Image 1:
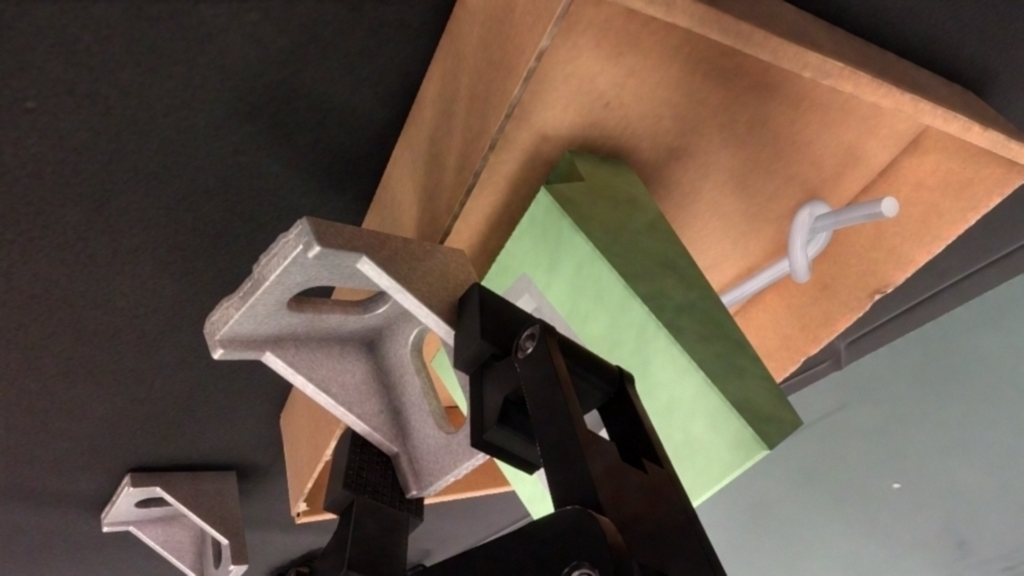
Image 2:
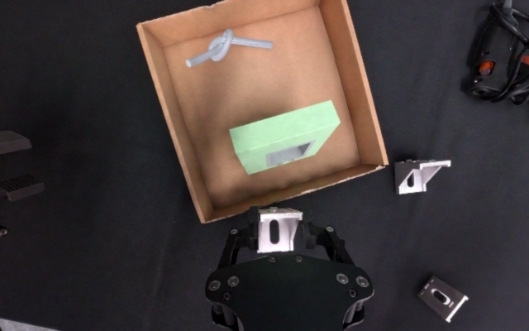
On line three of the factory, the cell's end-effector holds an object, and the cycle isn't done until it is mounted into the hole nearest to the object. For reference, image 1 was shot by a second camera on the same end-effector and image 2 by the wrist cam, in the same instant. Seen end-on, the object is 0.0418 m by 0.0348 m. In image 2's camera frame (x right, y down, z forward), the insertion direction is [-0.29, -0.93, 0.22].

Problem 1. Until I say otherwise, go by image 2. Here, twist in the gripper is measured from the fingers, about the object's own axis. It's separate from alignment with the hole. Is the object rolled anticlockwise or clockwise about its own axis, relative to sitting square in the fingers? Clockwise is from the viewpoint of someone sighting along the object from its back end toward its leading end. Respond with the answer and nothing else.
clockwise
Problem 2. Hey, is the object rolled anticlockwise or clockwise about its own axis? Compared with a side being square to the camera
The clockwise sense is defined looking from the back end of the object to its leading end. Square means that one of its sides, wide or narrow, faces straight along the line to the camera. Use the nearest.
clockwise
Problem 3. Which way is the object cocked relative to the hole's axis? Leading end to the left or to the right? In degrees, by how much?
16° right
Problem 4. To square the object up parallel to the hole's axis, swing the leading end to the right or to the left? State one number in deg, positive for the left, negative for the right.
16
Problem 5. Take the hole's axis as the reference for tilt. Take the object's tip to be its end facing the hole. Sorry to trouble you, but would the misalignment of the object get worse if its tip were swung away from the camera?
No
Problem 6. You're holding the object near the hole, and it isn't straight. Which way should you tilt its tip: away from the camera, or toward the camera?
away
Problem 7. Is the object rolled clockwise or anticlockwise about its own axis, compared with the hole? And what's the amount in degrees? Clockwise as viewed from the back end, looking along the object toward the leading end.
8° clockwise
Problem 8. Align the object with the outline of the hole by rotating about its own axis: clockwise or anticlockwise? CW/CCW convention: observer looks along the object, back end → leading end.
anticlockwise
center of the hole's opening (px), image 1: (537, 384)
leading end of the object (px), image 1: (452, 366)
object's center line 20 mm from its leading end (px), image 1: (379, 368)
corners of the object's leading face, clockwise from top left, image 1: (413, 308), (435, 289), (497, 432), (471, 450)
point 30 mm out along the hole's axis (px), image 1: (456, 418)
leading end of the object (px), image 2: (276, 208)
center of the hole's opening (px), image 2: (288, 155)
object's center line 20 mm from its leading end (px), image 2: (277, 231)
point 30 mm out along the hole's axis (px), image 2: (298, 185)
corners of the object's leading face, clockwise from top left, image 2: (269, 207), (277, 206), (285, 209), (275, 210)
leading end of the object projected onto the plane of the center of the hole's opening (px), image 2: (262, 163)
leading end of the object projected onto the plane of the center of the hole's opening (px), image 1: (580, 323)
